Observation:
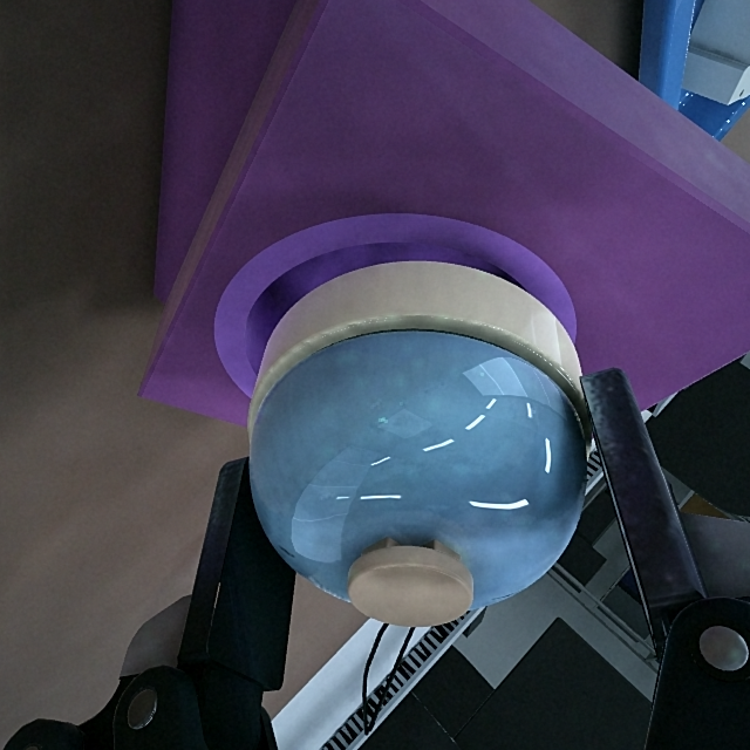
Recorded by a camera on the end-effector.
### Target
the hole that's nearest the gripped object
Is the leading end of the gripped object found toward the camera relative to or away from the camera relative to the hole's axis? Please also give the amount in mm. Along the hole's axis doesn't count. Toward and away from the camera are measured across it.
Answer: toward, 3 mm
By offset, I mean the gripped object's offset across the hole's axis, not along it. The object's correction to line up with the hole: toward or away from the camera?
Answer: Away
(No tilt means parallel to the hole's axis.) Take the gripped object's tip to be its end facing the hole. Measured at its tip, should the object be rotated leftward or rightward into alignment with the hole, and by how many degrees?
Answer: Leftward, 3°
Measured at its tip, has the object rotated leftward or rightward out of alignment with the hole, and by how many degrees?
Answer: Rightward, 3°
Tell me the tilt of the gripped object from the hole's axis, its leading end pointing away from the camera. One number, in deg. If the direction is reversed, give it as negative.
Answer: +13
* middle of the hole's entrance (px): x=393, y=356
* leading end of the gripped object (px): x=417, y=397
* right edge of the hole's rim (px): x=543, y=352
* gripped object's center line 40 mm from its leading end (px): x=410, y=568
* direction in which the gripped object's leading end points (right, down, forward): [0.08, -0.66, 0.75]
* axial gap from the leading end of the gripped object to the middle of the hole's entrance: 14 mm
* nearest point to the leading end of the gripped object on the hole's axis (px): x=393, y=405
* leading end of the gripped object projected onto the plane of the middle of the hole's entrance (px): x=415, y=347
